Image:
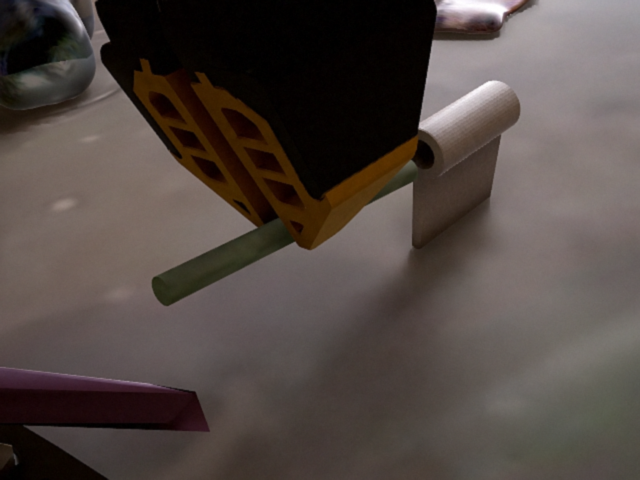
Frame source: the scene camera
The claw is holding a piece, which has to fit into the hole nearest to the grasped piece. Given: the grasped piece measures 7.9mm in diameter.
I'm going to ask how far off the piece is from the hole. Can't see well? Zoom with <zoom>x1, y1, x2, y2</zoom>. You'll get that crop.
<zoom>360, 100, 460, 200</zoom>
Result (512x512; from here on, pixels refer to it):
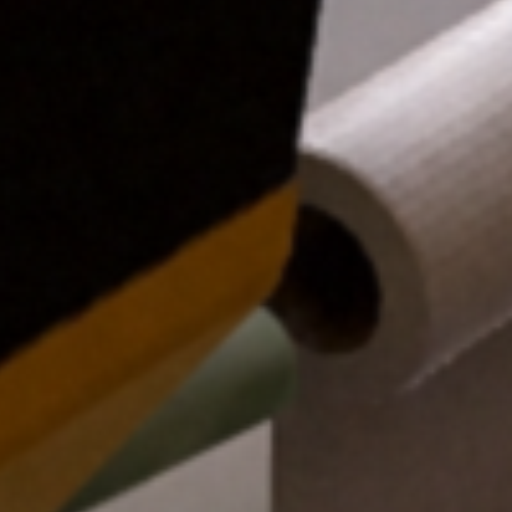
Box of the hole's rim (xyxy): [249, 203, 382, 354]
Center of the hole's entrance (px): [314, 279]
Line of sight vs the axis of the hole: 46.1°
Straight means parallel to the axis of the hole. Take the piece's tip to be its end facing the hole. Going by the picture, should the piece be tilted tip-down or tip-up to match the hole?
tip-up
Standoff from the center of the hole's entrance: 7.9 mm
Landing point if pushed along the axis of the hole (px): [325, 308]
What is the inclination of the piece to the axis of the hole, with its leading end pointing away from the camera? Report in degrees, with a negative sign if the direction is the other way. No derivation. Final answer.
3.9
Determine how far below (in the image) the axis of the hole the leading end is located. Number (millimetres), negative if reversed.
1.9
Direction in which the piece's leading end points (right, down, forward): [0.69, -0.36, 0.62]
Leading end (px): [247, 359]
